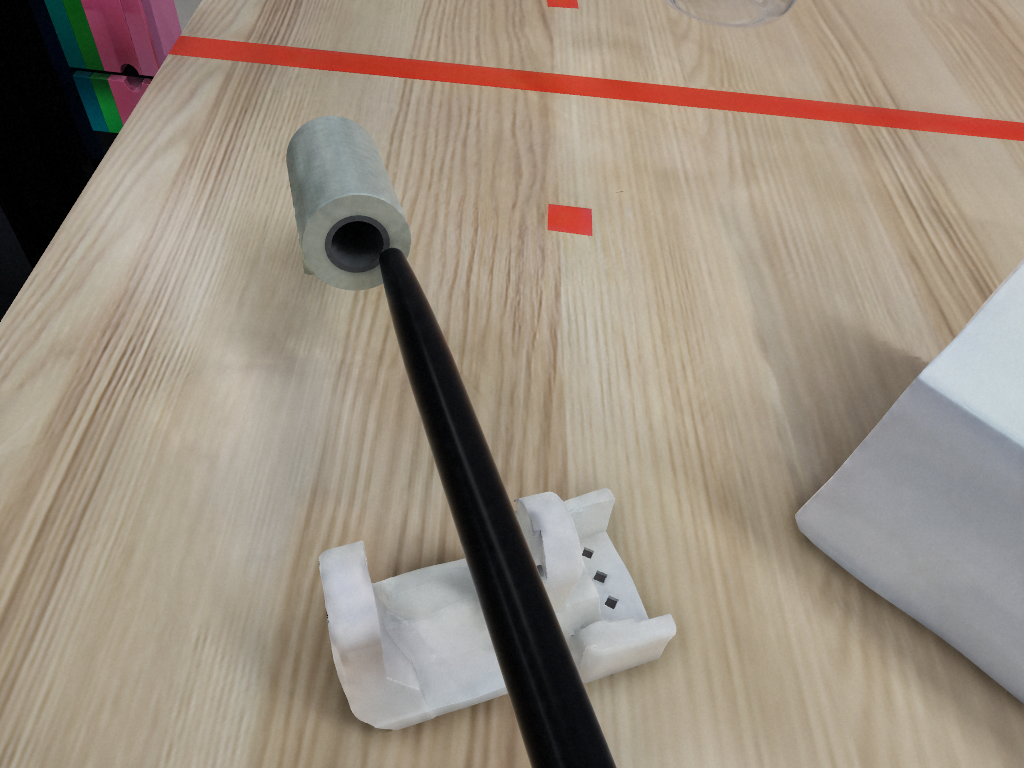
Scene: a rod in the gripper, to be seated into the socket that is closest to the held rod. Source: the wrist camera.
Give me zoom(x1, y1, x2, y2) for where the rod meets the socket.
zoom(270, 150, 480, 360)
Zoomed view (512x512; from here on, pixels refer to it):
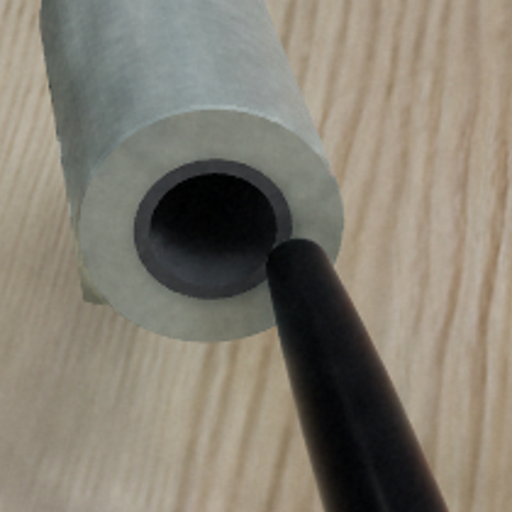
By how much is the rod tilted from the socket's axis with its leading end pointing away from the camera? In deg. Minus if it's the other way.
-1
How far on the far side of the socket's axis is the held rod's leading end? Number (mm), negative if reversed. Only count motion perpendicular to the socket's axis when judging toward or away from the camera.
1.8
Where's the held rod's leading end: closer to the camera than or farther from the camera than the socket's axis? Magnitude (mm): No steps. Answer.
farther, 1.8 mm
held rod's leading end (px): [293, 256]
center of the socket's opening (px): [213, 231]
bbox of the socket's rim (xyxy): [149, 173, 277, 286]
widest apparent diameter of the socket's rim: 128 px
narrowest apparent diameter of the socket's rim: 112 px
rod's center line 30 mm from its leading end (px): [345, 402]
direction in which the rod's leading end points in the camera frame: [-0.30, -0.64, 0.71]
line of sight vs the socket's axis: 29°
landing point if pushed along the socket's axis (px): [283, 225]
